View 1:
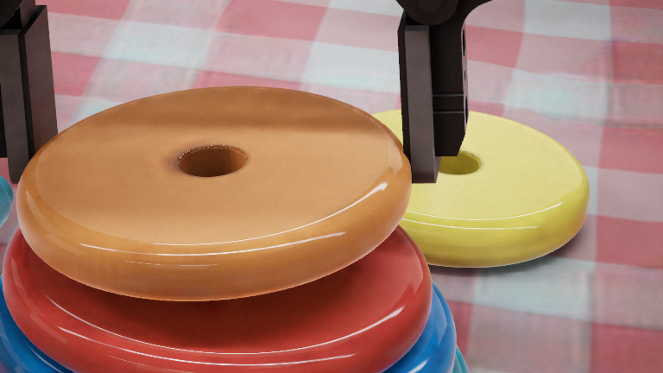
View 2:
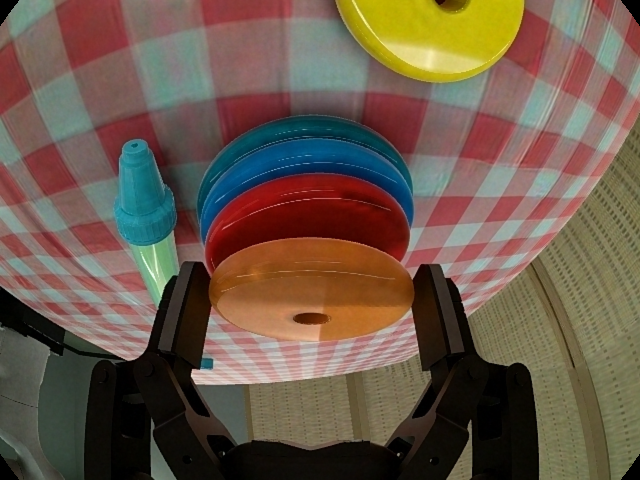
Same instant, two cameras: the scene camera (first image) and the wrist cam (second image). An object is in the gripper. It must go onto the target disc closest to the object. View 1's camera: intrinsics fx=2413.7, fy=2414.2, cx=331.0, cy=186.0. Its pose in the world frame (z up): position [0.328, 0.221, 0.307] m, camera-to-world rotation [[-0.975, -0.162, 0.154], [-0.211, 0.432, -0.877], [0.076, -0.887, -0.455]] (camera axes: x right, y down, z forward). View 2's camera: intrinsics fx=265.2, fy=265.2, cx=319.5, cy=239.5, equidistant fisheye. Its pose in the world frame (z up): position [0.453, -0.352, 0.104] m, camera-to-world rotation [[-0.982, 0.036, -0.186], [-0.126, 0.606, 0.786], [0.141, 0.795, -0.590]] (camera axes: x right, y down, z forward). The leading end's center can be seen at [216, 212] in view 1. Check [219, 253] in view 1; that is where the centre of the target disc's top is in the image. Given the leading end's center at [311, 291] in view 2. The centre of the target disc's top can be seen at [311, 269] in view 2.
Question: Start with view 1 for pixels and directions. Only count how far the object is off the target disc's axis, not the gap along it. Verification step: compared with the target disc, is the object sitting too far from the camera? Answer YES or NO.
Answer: NO
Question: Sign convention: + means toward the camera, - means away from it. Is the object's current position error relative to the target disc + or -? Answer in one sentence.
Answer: The error is +.
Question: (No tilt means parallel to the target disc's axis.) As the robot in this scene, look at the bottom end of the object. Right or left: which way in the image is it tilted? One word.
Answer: right
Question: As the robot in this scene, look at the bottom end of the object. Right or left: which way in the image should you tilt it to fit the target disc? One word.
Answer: left
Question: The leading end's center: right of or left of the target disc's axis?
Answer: Left
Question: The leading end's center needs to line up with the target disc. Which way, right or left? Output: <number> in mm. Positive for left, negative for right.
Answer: -1
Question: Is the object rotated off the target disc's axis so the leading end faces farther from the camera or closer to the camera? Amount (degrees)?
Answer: 0°
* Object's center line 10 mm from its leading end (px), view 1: [213, 172]
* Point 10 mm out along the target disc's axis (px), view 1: [222, 214]
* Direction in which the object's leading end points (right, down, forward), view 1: [0.06, 0.89, 0.45]
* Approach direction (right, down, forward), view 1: [-0.08, 0.89, 0.46]
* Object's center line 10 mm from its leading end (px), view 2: [311, 312]
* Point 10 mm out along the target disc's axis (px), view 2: [313, 288]
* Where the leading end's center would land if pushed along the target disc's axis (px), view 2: [308, 270]
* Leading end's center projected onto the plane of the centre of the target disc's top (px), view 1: [214, 254]
